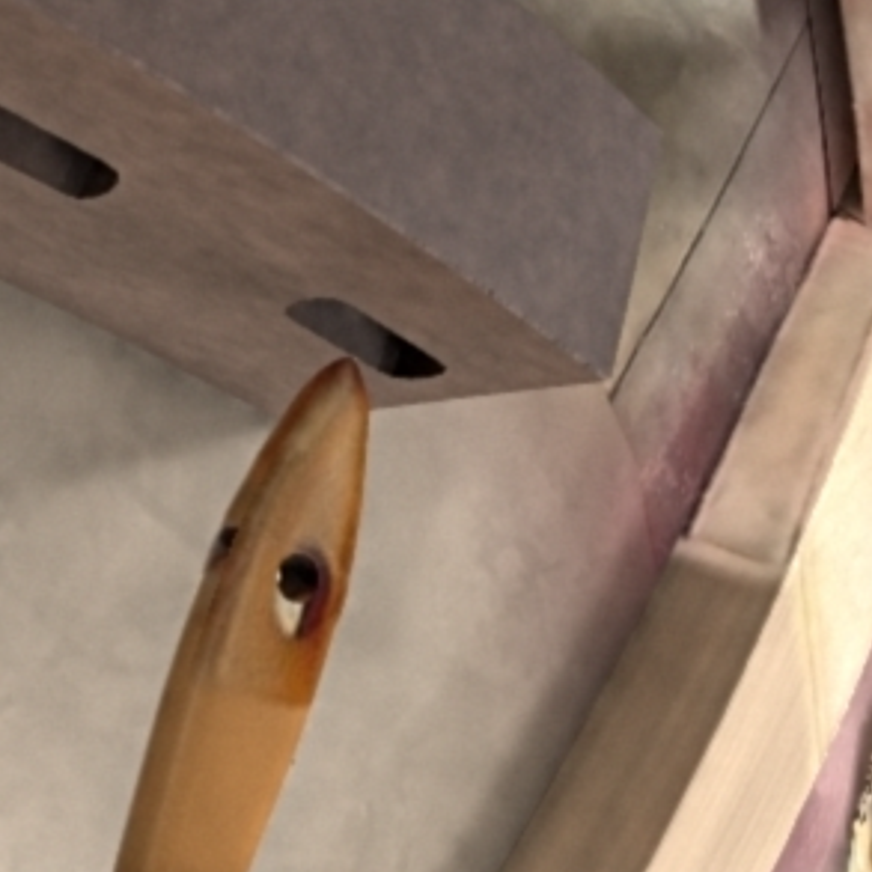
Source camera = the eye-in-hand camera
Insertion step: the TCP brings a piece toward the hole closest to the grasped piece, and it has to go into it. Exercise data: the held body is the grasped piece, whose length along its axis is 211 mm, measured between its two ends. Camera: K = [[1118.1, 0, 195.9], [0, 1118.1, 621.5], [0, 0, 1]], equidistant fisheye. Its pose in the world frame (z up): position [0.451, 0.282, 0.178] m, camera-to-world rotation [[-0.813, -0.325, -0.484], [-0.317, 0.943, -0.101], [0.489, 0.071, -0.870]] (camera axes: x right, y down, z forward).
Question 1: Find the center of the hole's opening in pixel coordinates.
(366, 340)
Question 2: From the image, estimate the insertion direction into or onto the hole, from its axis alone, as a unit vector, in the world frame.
[0.00, -1.00, 0.00]
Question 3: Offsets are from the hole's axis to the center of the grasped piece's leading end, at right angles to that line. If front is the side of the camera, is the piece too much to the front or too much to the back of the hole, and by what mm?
Too much to the front, 6.9 mm.
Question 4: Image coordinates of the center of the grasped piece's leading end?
(347, 359)
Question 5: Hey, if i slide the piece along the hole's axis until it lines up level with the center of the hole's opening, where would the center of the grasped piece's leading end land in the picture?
(360, 319)
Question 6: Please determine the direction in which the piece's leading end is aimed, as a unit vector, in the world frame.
[0.00, -1.00, 0.00]
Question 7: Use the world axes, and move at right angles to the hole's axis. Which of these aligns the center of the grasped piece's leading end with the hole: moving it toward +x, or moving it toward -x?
-x
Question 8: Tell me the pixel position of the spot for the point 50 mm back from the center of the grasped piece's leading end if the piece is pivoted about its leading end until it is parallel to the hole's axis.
(234, 707)
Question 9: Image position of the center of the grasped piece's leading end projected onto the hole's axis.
(354, 379)
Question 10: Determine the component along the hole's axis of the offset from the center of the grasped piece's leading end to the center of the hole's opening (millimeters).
6.4 mm
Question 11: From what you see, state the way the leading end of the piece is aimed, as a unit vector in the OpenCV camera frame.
[0.32, -0.94, 0.10]
